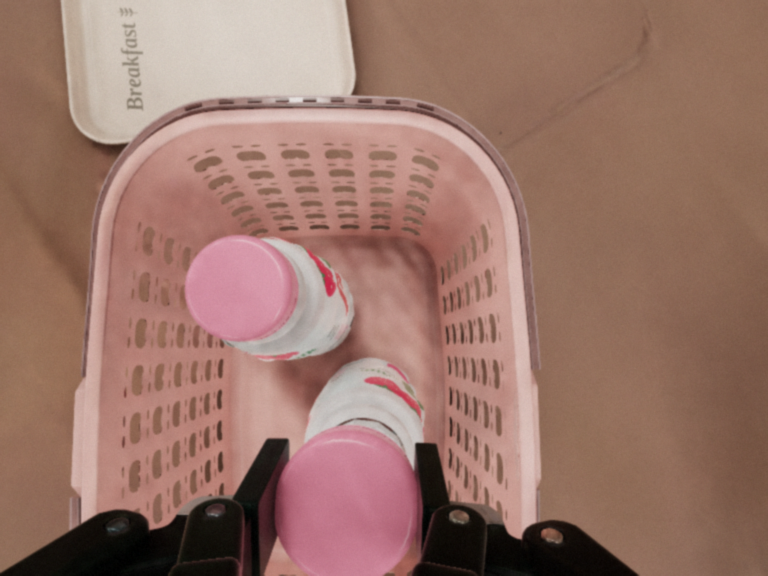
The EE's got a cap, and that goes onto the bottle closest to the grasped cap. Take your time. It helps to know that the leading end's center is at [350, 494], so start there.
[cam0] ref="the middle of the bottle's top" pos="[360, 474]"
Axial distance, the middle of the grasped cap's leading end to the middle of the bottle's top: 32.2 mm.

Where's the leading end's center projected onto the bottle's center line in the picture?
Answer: [356, 503]
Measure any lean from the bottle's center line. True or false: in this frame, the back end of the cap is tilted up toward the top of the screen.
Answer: True
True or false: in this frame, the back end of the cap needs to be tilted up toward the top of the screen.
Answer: False
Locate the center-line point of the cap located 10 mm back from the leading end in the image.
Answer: [347, 502]
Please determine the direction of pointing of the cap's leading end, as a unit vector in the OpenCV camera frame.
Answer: [-0.01, 0.17, 0.99]
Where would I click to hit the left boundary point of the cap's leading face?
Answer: [282, 494]
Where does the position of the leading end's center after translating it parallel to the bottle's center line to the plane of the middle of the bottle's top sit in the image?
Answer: [355, 467]
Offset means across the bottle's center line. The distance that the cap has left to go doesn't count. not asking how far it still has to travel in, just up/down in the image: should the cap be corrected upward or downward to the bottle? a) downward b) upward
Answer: a
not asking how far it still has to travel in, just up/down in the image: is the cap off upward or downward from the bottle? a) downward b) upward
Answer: b
